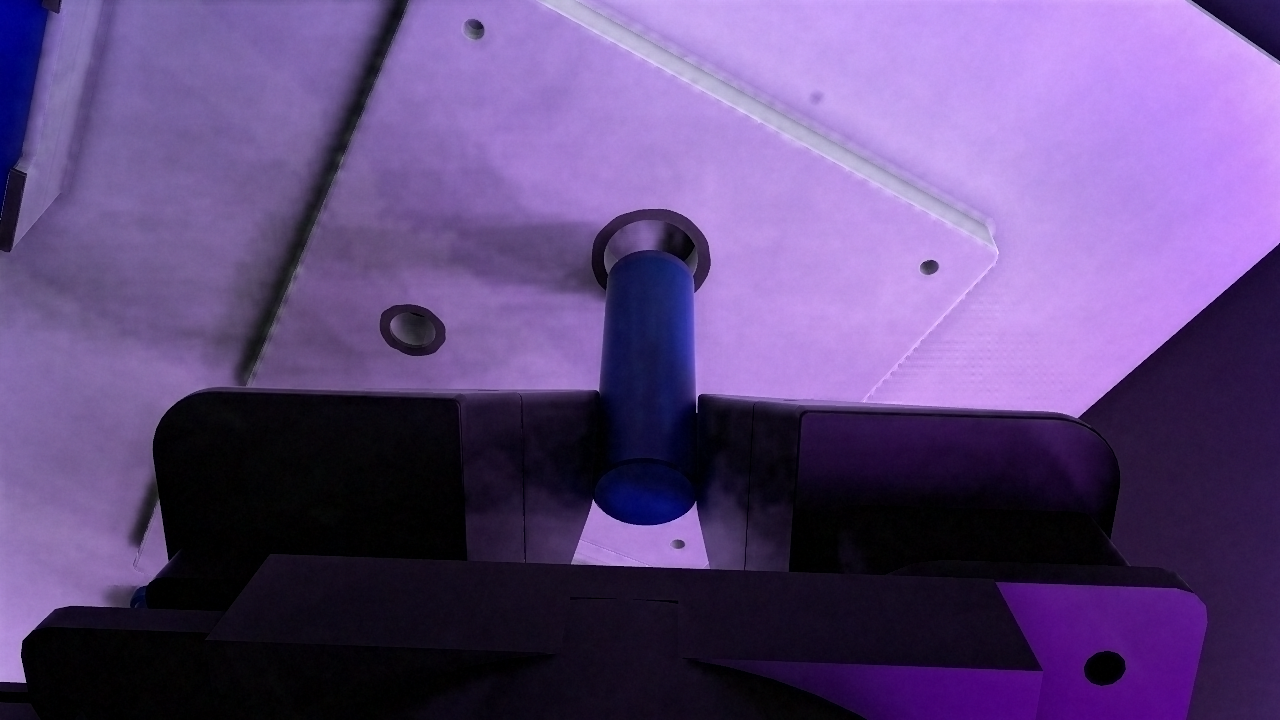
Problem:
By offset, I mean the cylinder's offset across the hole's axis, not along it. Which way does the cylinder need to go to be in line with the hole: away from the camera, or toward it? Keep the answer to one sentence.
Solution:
It needs to go toward the camera.

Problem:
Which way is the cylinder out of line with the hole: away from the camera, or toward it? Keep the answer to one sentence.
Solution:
It is out of line away from the camera.

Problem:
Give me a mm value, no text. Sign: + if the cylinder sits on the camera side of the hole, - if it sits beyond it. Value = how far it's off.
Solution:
-2.8

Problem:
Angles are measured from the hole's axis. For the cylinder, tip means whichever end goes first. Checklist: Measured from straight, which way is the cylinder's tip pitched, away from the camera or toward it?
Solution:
The tip is pitched 4° toward the camera.
